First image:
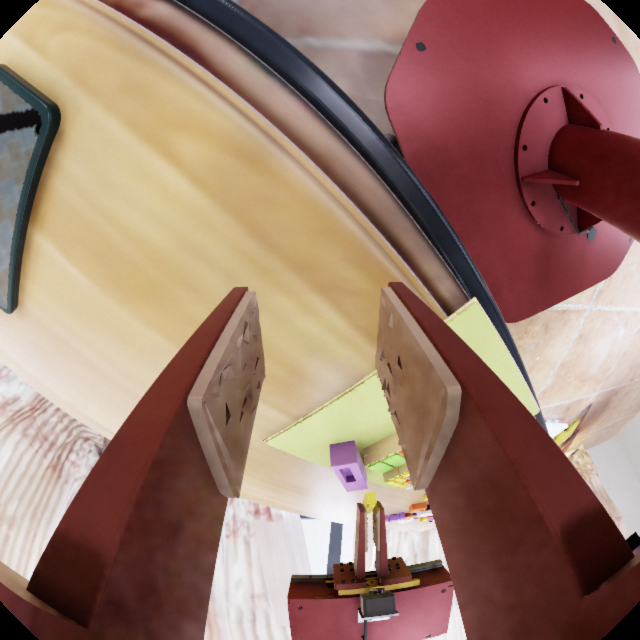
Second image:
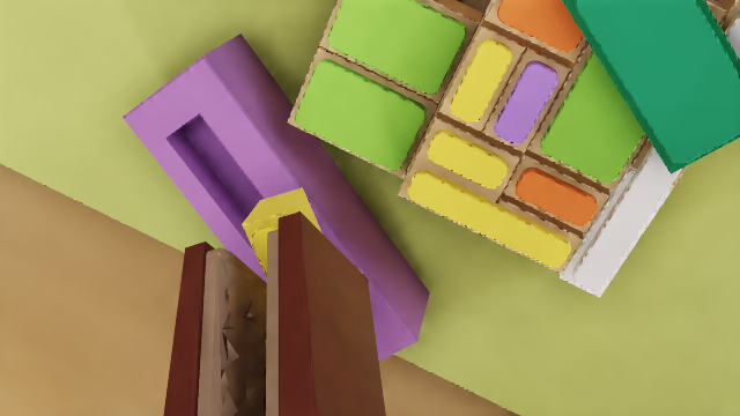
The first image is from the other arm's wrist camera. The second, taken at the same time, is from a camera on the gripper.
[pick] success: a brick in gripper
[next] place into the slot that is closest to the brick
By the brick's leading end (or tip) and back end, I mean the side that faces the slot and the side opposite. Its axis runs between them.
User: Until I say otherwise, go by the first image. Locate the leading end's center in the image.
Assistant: (368, 498)

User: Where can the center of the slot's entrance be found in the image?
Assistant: (347, 475)

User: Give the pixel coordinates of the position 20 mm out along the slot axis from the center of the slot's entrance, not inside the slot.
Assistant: (349, 497)

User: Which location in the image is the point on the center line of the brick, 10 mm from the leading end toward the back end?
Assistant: (369, 508)

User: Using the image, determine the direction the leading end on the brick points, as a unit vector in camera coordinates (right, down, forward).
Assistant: [-0.03, -0.62, 0.79]

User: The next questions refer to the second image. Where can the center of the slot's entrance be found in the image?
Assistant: (236, 196)

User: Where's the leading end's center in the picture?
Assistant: (317, 277)

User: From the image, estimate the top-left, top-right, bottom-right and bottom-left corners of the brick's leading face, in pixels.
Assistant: (260, 200), (302, 187), (372, 349), (331, 358)

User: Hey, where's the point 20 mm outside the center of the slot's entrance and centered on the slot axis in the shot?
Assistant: (196, 240)

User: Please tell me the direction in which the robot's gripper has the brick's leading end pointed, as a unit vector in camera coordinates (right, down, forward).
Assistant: [0.18, -0.41, 0.90]

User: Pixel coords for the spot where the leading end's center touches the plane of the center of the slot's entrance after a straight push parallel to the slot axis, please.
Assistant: (341, 232)

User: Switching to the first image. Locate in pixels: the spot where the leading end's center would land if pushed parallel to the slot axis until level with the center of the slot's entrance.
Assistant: (365, 479)

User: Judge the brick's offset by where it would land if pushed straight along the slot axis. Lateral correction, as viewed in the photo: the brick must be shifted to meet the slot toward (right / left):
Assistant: Left

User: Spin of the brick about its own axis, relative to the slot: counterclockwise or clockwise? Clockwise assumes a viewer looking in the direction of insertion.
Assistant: Clockwise

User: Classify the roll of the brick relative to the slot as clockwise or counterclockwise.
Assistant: Clockwise

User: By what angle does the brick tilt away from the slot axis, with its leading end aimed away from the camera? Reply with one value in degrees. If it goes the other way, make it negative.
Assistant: -1

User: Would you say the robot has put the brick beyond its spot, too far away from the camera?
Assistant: Yes

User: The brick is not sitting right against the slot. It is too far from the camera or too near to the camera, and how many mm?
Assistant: Too far from the camera, by 15.0 mm.

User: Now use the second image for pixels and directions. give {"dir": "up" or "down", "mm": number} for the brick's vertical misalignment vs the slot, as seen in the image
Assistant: {"dir": "down", "mm": 5.9}

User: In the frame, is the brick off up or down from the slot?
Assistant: down
